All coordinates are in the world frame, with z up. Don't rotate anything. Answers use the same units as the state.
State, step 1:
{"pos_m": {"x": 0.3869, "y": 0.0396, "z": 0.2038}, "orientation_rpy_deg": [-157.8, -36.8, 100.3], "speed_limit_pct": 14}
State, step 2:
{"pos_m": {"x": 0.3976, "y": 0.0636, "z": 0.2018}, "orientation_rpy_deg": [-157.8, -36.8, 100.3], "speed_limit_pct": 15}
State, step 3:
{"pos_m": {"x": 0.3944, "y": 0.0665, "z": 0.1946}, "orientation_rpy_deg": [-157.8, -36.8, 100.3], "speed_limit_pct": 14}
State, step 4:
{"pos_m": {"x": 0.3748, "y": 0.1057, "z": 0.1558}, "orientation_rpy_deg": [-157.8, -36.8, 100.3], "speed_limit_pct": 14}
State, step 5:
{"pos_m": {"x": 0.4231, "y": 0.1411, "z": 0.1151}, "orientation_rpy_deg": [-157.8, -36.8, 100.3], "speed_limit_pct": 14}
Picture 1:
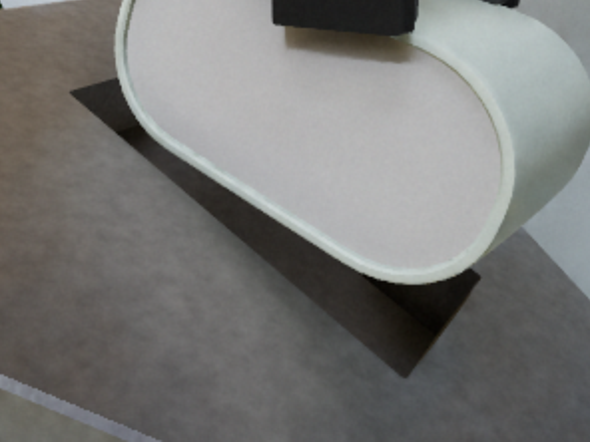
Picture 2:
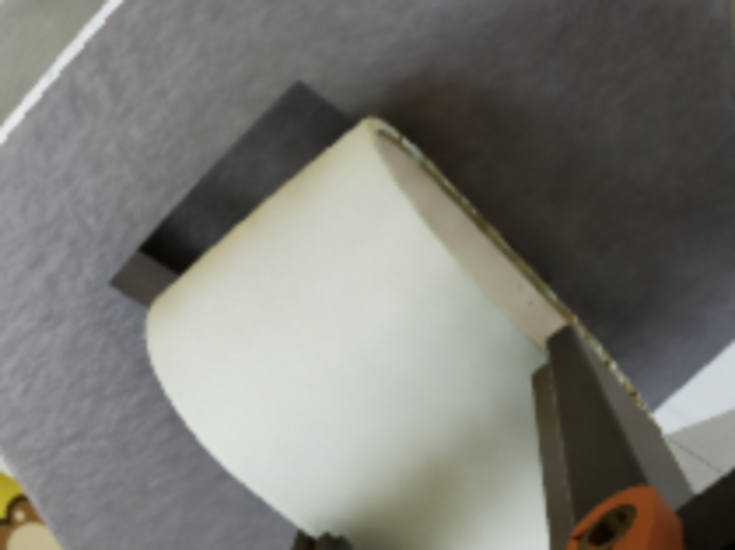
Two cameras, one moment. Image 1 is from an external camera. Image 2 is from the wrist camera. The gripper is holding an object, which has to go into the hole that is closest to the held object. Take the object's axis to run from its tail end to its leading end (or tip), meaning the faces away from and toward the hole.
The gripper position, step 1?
{"x": 0.3869, "y": 0.0396, "z": 0.2038}
